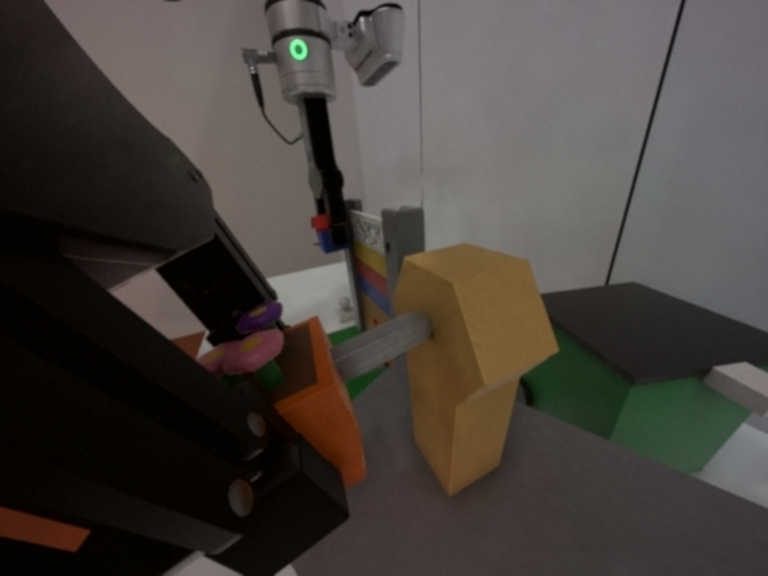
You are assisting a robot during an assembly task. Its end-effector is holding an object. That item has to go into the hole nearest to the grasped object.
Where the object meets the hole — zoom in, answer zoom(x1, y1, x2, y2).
zoom(300, 240, 480, 420)
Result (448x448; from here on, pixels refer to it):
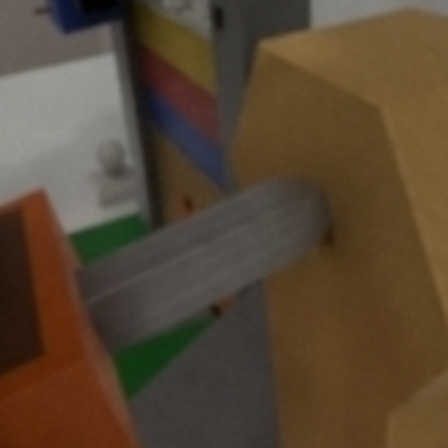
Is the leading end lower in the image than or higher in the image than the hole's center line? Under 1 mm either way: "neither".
higher
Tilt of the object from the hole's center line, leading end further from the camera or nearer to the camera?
nearer
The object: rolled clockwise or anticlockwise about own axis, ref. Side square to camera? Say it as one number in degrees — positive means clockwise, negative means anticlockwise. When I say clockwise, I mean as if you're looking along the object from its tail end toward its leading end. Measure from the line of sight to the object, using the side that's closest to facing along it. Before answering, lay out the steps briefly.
Across its leading end, its midline runs from [316, 179] to [327, 218]
Square to the camera, that would run from [311, 178] to [332, 220]
So it's rolled about 33° clockwise
Answer: 33
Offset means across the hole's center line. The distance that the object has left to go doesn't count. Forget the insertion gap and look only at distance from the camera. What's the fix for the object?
Move it away from the camera.
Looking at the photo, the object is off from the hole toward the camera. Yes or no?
Yes
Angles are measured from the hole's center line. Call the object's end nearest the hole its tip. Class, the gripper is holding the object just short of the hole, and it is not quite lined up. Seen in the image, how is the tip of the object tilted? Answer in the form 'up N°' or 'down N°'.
up 7°
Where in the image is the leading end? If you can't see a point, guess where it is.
[322, 199]
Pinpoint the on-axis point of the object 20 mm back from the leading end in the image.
[160, 278]
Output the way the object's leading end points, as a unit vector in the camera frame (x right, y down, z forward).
[0.90, -0.39, 0.21]
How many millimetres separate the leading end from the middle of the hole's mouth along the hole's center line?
1.7 mm
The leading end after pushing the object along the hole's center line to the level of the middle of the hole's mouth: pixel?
[334, 194]
